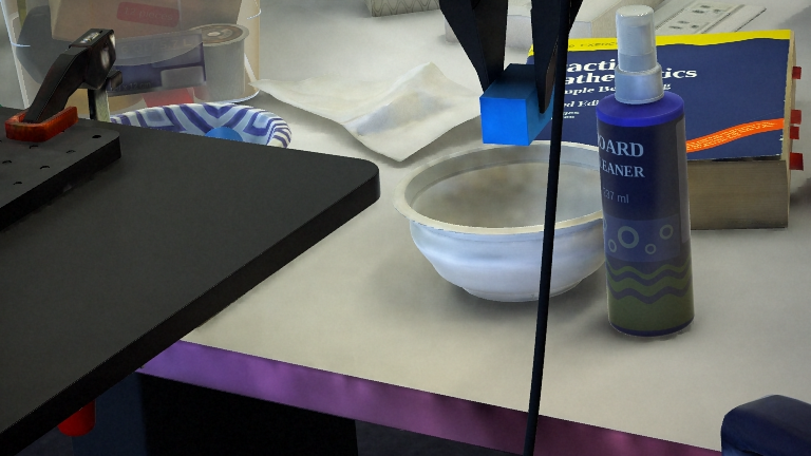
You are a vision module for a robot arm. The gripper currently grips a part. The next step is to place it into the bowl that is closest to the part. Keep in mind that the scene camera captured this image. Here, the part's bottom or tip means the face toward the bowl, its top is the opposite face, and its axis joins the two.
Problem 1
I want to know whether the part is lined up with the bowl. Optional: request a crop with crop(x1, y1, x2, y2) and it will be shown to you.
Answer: crop(290, 0, 730, 440)
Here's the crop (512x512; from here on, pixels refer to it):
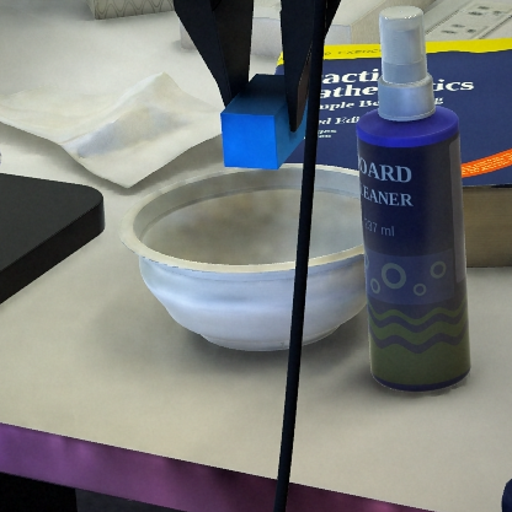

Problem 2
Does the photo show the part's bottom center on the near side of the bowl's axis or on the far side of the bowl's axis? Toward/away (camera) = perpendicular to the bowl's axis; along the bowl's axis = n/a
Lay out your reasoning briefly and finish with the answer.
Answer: Bottom at [268, 147], bowl at [265, 216]
Gap along the axis ≈ 31.1 mm
Pushed straight in, it lands at [272, 202]
Its miss has a component of 12.5 px to the far side
Scale that way ≈ 0.68 px/mm
Offset = 12.5 / 0.68 = 18.4 mm
Final answer: far side

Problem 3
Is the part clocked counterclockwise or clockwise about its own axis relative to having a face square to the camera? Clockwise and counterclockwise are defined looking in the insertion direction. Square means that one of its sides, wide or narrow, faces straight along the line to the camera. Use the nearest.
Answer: clockwise

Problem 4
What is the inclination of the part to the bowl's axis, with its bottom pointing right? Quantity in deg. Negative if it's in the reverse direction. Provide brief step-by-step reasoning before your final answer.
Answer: Bottom at [268, 147]
30 mm back along its center line: [264, 94]
If it were straight, that would be at [265, 94]
The difference has a component of 0.2 px left
At about 1.92 px/mm, that's 0.2 / 1.92 = 0.1 mm
Its top leans asin(0.1 / 30) = 0° that way
Final answer: 0
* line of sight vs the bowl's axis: 69°
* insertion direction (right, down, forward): [0.08, 0.93, 0.37]
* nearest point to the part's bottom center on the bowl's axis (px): [261, 160]
